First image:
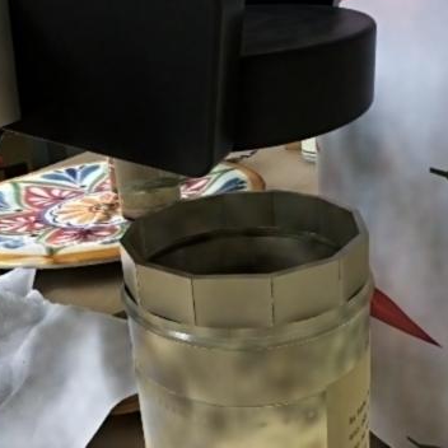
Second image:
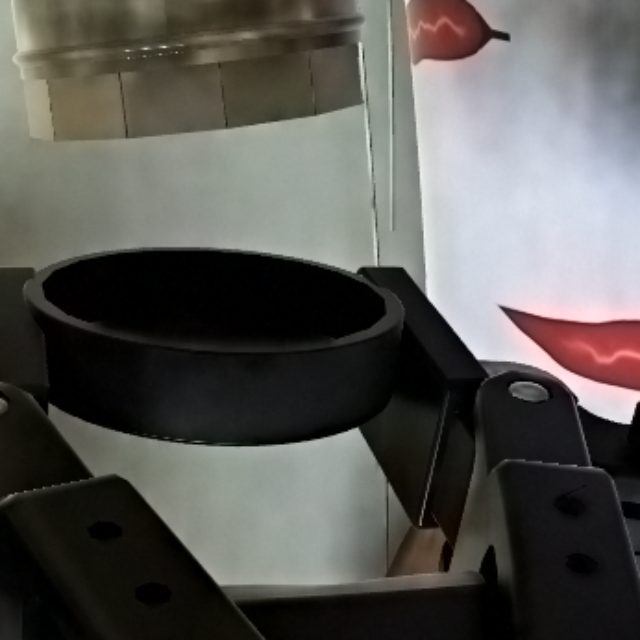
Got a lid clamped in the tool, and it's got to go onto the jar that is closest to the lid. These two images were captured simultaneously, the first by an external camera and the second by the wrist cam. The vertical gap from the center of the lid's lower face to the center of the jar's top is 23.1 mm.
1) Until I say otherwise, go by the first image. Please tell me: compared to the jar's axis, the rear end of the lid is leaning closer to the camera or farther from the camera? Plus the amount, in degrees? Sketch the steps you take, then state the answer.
If it were straight, the lid would be seen about 83° from end-on
It's seen about 74° from end-on
Its rear end leans 83 - 74 = 9° closer to the camera, so its leading end points farther from the camera
Final answer: 9 degrees closer
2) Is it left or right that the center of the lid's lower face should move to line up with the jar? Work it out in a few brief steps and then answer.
Leading end at (218,98), jar at (241,225)
Gap along the axis ≈ 23.1 mm
Pushed straight on, it lands at (228,225)
Its miss has a component of 13.4 px left
Scale that way ≈ 5.52 px/mm
Offset = 13.4 / 5.52 = 2.4 mm
Final answer: Right
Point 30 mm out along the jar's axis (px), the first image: (229,54)
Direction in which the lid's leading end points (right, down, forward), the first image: [0.08, 0.89, 0.44]
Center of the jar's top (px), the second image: (198,115)
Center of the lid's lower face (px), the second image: (214,291)
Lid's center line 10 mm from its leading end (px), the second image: (209,363)
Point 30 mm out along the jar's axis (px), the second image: (221,337)
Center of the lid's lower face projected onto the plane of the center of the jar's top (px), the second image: (195,117)
